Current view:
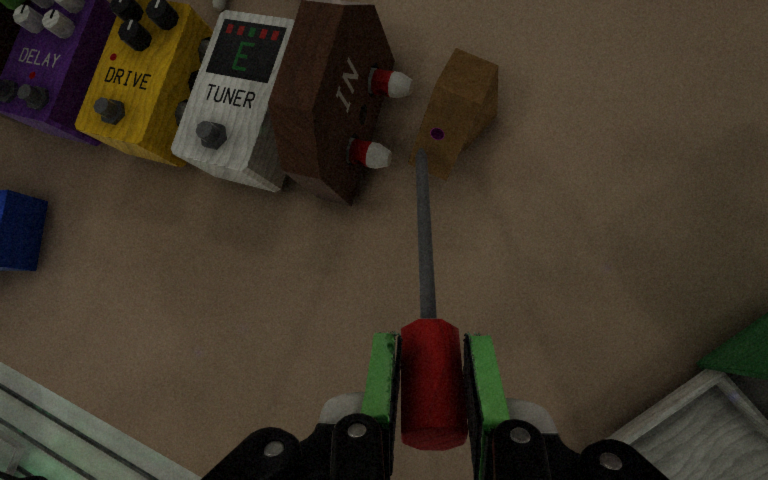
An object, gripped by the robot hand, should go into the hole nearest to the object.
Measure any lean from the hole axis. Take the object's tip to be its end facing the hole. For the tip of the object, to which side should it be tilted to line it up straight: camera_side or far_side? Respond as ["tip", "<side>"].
["tip", "camera_side"]

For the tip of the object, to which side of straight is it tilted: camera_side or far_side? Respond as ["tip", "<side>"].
["tip", "far_side"]

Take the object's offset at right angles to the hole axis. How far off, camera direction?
6.2 mm too far from the camera.

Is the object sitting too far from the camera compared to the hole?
Yes

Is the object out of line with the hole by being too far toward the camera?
No

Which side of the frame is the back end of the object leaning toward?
Right

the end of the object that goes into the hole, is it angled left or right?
left

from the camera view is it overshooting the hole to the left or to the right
to the left

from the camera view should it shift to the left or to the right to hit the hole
to the right
